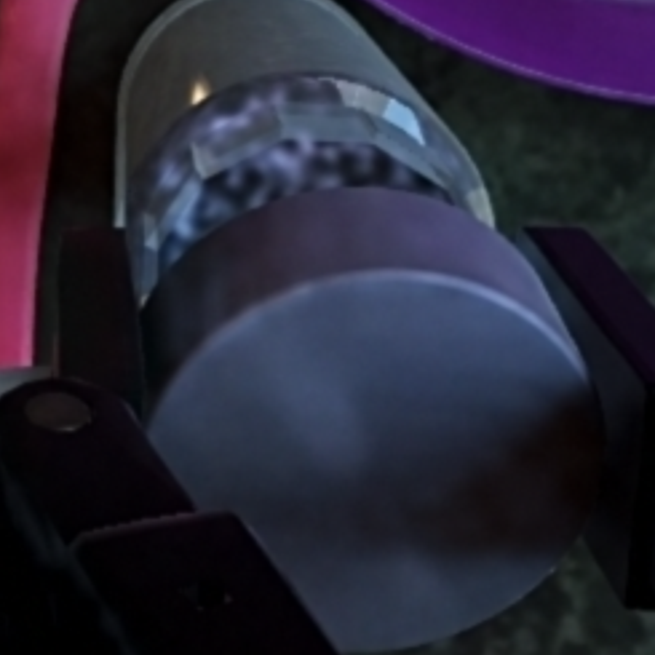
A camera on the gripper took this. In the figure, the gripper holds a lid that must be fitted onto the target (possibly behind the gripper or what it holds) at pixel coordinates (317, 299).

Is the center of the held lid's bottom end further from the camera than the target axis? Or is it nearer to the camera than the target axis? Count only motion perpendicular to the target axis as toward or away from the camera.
further
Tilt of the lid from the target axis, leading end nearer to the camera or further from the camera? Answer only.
nearer
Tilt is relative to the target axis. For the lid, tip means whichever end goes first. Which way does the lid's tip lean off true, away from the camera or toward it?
Toward
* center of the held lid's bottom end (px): [339, 376]
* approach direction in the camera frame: [0.05, -0.17, 0.98]
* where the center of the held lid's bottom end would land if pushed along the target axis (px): [329, 347]
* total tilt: 14°
